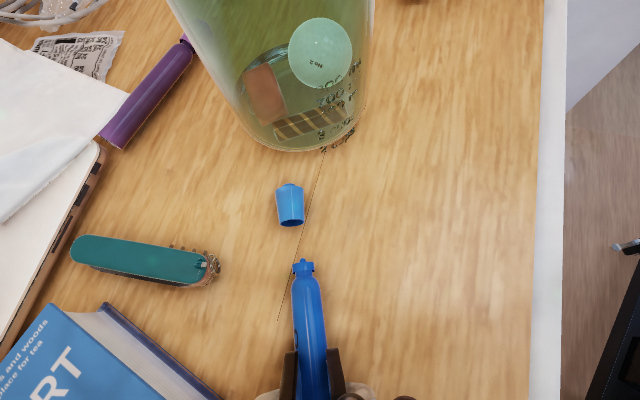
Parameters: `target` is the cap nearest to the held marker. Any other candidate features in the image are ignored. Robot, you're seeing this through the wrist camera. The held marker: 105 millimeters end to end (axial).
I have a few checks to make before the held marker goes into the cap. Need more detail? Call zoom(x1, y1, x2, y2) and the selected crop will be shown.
zoom(180, 170, 350, 340)
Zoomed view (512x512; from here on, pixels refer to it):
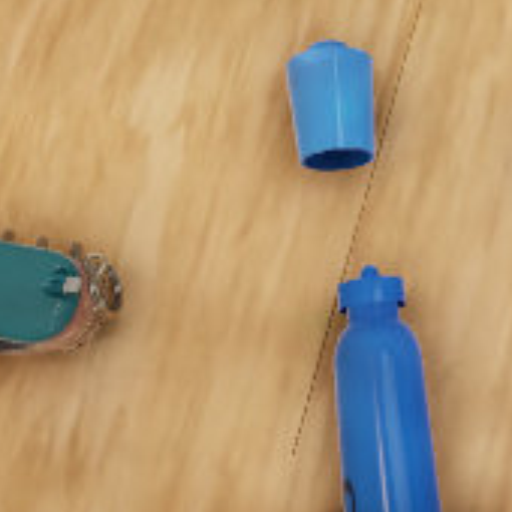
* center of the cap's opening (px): [337, 160]
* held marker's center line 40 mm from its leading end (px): [390, 484]
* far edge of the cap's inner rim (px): [338, 170]
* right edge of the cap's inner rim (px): [372, 156]
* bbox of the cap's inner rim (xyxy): [302, 148, 372, 170]
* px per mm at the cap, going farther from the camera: 1.5
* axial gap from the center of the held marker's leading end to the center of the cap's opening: 21.9 mm
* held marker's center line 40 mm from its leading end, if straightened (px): [389, 484]
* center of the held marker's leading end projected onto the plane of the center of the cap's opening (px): [358, 157]
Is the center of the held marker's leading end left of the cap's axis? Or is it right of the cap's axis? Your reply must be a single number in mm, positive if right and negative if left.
4.3
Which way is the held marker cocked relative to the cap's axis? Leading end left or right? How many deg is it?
0 deg
